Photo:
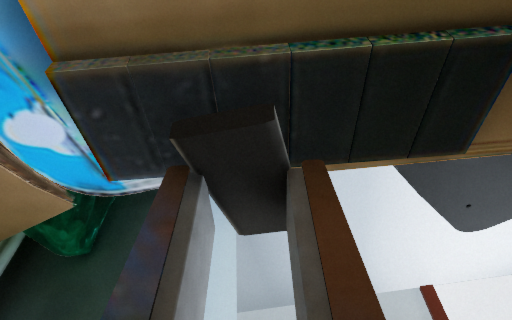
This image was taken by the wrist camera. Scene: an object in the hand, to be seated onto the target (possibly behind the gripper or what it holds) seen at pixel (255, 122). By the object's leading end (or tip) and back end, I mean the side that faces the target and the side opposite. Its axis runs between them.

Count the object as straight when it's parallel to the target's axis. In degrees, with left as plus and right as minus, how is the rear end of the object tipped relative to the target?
+3°
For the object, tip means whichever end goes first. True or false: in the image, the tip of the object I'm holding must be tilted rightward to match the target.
False
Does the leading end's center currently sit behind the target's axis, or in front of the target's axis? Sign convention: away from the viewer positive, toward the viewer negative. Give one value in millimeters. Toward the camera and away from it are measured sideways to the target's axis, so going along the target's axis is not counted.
-2.8
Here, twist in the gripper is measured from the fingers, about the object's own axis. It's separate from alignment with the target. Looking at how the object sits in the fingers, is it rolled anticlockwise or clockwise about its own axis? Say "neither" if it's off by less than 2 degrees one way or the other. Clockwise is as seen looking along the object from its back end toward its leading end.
anticlockwise
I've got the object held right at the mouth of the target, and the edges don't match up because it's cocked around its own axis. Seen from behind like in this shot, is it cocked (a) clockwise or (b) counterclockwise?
b
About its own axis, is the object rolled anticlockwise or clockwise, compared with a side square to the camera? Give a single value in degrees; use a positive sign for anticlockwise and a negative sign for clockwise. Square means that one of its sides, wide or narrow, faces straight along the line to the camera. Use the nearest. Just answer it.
14
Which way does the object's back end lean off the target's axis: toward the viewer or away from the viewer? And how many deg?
8 degrees away
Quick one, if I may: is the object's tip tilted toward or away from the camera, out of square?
Toward
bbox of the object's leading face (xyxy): [172, 101, 303, 220]
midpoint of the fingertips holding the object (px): (248, 199)
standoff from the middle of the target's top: 23.0 mm
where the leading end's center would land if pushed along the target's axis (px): (247, 114)
